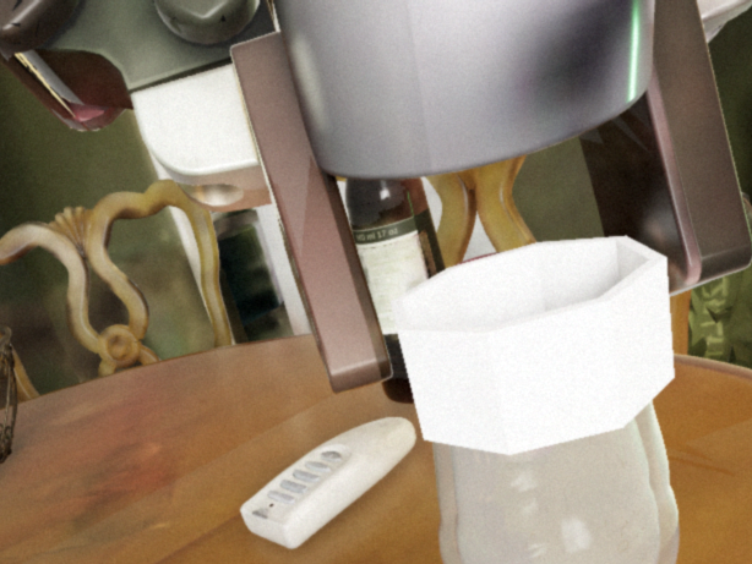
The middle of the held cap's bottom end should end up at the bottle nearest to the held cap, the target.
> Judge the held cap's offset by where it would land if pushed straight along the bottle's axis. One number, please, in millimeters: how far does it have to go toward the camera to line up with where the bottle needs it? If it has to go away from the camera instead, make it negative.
+3.1 mm
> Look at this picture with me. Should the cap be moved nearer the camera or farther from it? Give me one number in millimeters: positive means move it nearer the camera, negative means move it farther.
+3.1 mm
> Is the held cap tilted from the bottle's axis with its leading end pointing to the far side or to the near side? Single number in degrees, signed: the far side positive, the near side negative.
9
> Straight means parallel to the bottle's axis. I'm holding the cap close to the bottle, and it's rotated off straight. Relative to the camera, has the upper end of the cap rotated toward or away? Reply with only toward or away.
toward
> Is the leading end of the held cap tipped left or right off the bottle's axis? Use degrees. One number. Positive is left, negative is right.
3
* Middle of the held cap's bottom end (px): (471, 119)
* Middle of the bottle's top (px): (515, 280)
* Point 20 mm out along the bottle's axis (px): (484, 89)
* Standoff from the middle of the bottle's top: 17.4 mm
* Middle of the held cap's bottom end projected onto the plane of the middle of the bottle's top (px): (499, 277)
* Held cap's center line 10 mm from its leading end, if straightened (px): (453, 13)
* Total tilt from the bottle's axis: 10°
